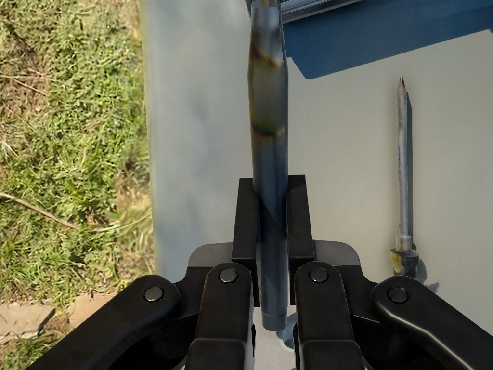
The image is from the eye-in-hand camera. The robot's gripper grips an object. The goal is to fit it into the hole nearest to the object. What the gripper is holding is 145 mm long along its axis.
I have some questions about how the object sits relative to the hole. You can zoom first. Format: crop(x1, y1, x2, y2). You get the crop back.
crop(220, 260, 330, 370)
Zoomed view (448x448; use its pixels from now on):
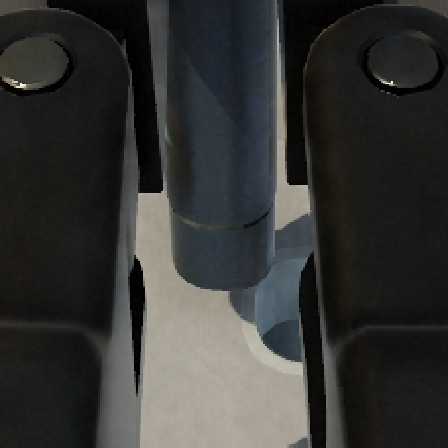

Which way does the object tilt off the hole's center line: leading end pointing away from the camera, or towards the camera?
towards

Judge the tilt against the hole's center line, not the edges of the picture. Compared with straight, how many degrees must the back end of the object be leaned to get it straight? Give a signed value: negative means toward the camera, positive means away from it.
-3°

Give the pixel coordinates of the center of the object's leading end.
(223, 251)

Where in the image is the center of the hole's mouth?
(313, 309)

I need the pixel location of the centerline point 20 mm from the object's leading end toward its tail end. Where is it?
(220, 129)

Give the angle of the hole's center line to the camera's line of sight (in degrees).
31

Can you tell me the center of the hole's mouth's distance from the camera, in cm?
20.6 cm

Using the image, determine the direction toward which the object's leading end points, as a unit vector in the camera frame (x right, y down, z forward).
[0.05, 0.79, 0.61]

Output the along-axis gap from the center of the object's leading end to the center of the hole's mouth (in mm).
11.1

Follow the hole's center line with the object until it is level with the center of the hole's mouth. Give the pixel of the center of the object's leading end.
(225, 308)
